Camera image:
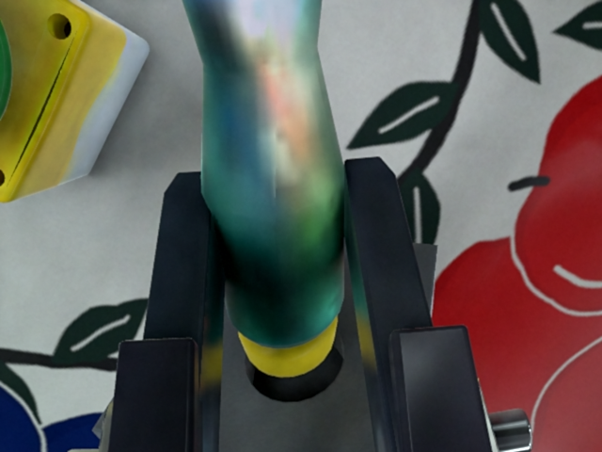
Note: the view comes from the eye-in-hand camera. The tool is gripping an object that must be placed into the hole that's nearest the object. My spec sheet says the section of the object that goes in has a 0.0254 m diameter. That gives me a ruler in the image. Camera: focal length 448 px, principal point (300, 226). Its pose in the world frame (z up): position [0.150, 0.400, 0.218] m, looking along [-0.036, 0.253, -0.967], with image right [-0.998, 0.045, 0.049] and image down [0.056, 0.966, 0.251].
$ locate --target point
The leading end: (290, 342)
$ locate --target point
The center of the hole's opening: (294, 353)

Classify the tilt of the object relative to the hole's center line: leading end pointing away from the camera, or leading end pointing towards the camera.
Towards

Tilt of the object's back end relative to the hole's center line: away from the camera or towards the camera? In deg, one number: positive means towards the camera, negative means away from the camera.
-3.8

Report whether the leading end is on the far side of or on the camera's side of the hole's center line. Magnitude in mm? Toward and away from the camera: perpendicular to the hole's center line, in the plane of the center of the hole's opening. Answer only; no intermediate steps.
Camera's side, 2.0 mm

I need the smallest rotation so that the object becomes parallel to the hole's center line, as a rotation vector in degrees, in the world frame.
[-4, 0, 2]

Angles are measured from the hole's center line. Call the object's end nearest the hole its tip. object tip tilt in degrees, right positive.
-2.7

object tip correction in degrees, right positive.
2.7

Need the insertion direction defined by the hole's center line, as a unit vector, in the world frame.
[-0.11, 0.90, -0.43]

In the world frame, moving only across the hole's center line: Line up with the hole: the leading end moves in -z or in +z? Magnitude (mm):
-z, 1.9 mm

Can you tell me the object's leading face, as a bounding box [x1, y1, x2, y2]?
[247, 309, 332, 380]

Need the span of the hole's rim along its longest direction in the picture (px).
102 px

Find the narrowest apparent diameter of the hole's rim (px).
87 px

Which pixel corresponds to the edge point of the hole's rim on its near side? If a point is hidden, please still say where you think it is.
(306, 400)

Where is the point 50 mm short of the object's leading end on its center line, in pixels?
(260, 174)

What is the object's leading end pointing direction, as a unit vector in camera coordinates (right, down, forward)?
[0.10, 0.80, 0.59]

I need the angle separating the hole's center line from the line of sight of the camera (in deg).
34.6 deg

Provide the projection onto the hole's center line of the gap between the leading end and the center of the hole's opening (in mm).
8.3 mm

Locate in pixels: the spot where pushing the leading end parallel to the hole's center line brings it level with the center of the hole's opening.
(294, 360)
